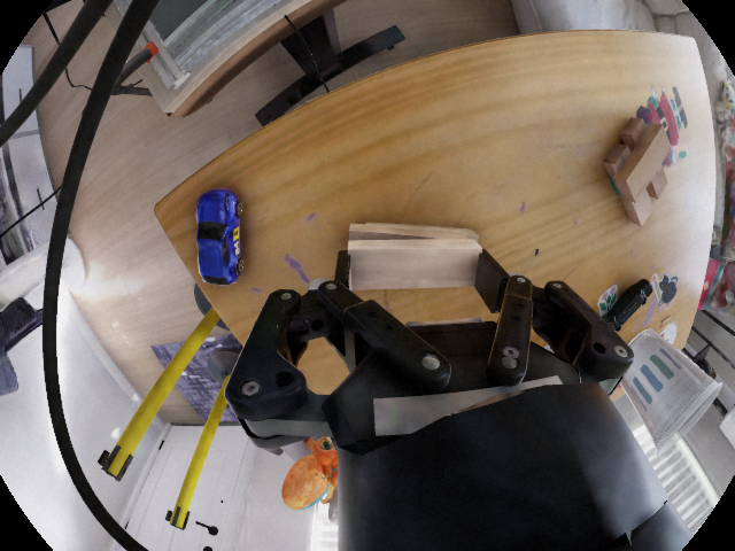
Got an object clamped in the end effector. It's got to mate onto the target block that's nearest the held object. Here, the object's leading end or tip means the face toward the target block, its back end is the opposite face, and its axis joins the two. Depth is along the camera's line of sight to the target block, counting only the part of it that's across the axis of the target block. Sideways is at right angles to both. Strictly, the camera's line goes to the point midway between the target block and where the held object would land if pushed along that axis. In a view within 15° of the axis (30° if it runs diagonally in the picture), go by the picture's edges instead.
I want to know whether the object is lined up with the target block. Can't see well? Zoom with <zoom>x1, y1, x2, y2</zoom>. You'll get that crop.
<zoom>300, 130, 520, 350</zoom>
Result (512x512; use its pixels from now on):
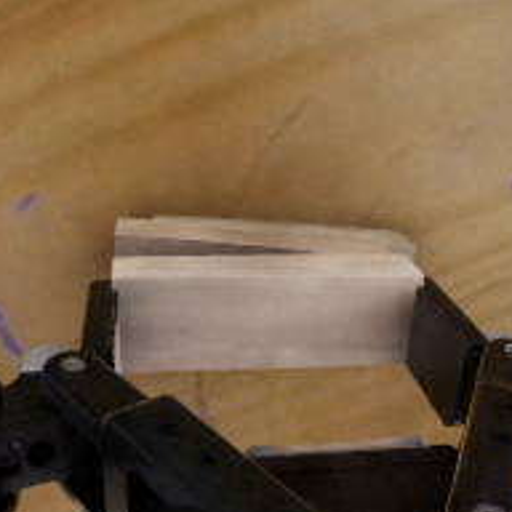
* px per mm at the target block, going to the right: 3.9
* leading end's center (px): (261, 299)
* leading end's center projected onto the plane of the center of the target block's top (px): (260, 298)

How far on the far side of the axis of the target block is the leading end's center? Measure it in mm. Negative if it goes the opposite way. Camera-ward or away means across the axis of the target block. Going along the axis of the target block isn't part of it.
2

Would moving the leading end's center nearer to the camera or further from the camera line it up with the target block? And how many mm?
2 mm nearer

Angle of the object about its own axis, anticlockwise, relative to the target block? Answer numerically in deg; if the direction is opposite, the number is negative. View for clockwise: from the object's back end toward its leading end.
6.4

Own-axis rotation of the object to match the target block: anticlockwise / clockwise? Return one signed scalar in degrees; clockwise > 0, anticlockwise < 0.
6.4
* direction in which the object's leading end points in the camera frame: [-0.03, -0.46, 0.89]

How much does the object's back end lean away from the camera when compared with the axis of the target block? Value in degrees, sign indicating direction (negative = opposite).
1.6
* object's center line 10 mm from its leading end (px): (268, 316)
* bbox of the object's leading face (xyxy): [112, 254, 403, 345]
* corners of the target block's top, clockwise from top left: (113, 231), (404, 261), (382, 346), (106, 323)
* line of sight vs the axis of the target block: 24.0°
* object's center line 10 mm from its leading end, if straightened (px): (268, 315)
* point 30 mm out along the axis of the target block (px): (279, 343)
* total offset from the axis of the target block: 2 mm
